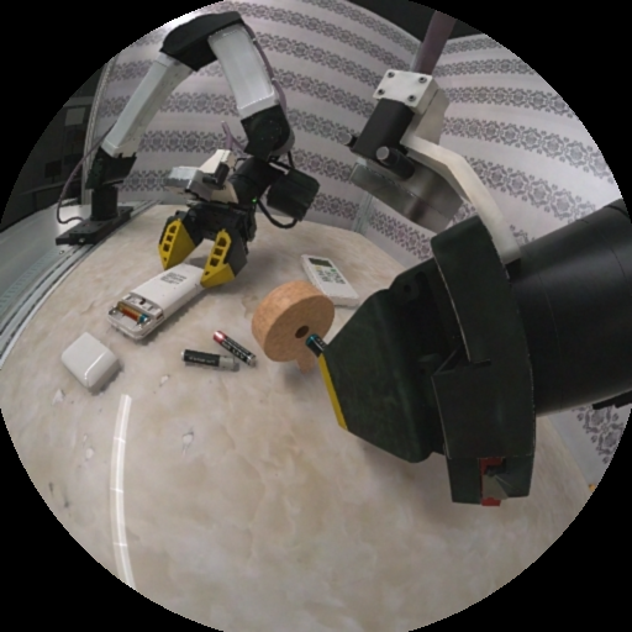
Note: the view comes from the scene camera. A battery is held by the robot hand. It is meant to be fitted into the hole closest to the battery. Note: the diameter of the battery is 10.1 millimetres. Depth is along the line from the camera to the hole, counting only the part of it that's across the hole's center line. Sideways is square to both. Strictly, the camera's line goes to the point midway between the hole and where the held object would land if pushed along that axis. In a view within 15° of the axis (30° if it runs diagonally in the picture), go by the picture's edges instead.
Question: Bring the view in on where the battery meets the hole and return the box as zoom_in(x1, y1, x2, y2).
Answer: zoom_in(260, 250, 390, 380)
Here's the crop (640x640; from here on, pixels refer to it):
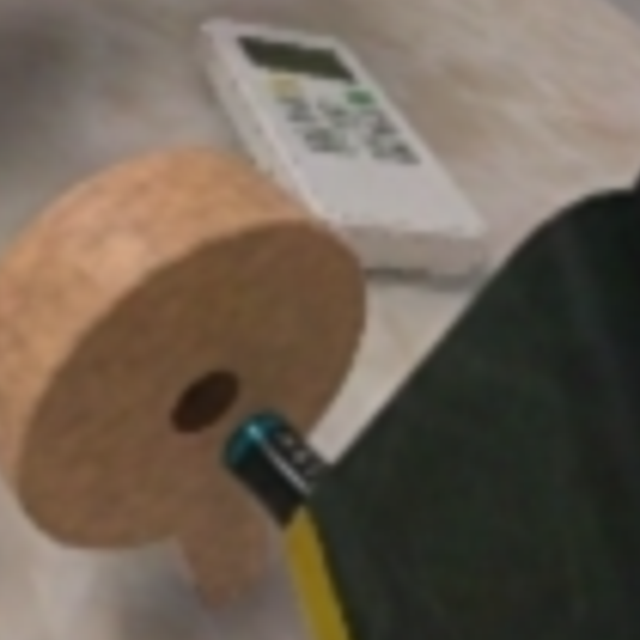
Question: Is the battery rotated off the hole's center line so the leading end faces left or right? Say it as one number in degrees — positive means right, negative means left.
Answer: 0
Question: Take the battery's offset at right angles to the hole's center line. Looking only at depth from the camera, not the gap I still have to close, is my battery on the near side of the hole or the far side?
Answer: It's on the far side.
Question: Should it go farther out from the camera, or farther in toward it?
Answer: Farther in toward the camera, 3 mm.
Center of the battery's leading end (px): (250, 437)
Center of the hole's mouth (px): (206, 402)
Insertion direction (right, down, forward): [-0.59, -0.59, 0.55]
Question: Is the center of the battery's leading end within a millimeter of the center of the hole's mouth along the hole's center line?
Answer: No
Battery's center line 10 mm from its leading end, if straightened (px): (296, 488)
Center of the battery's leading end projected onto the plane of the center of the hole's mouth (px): (219, 403)
